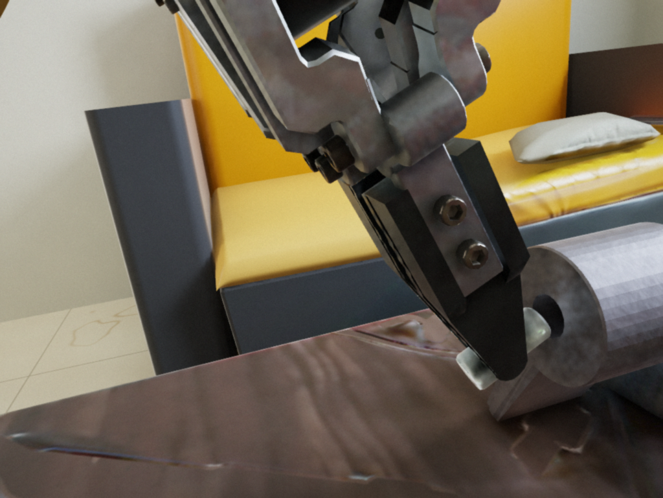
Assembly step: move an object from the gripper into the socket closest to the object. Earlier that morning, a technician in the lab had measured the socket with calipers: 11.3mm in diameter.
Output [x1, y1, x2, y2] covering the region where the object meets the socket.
[440, 250, 610, 420]
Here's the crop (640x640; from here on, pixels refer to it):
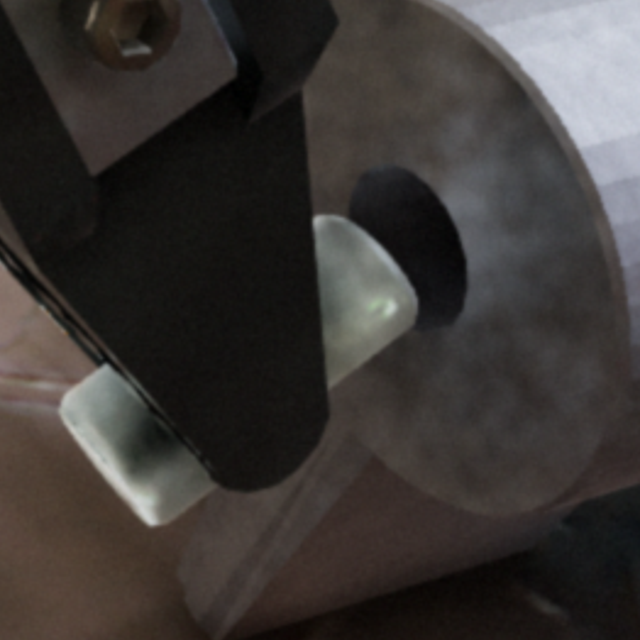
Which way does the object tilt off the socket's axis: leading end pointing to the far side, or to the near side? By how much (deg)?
17 deg to the near side
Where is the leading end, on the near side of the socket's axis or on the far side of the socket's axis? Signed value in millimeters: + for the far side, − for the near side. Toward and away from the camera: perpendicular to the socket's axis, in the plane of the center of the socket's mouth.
-0.5
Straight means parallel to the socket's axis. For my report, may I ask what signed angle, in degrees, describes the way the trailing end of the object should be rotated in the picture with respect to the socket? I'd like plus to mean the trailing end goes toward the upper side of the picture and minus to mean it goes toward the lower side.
+22°
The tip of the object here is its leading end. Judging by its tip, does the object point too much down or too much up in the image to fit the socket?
up
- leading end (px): (374,262)
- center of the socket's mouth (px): (405,248)
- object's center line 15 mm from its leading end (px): (193,399)
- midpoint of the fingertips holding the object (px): (252,453)
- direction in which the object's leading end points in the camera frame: [0.80, -0.59, 0.03]
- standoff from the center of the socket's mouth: 2.9 mm
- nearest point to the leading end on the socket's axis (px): (368,257)
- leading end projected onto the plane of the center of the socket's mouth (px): (411,253)
